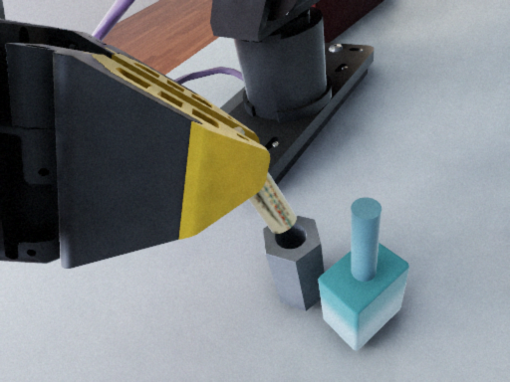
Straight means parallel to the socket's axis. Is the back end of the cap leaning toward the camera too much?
No
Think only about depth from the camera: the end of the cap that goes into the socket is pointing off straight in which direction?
Toward the camera
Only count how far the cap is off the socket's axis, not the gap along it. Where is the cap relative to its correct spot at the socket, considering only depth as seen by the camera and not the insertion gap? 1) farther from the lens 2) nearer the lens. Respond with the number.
1
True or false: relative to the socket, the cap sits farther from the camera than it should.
True
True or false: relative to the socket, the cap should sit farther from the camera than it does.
False
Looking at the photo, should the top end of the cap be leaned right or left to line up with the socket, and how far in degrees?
Right, 18.8°
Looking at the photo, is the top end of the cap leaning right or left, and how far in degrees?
Left, 18.8°
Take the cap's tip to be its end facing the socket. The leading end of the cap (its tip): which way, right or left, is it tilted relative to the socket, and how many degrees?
Right, 18.8°
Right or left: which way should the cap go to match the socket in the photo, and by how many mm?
Right, 1.8 mm
